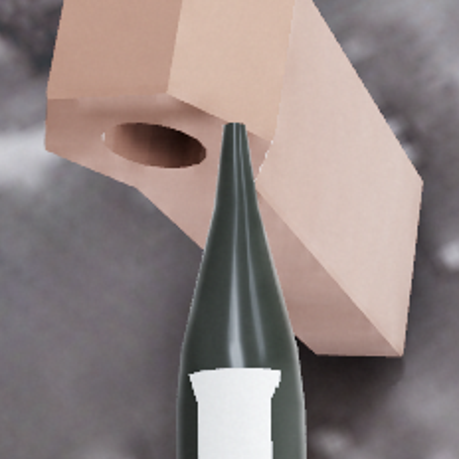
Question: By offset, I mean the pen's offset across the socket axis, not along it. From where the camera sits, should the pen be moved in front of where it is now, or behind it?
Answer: behind
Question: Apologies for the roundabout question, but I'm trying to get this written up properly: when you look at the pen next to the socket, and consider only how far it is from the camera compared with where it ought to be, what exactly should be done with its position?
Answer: Move it farther from the camera
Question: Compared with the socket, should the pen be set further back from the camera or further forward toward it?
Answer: Further back
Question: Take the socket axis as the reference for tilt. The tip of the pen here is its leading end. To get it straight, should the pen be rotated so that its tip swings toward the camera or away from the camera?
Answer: Away from the camera
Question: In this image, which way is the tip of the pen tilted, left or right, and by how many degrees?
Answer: Left, 9.6 degrees
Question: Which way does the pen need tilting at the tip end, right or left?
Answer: Right
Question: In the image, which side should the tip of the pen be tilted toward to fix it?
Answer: Right
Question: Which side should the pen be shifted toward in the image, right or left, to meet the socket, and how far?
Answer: Left, 5.5 mm
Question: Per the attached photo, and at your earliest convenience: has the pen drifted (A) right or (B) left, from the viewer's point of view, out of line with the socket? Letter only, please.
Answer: A
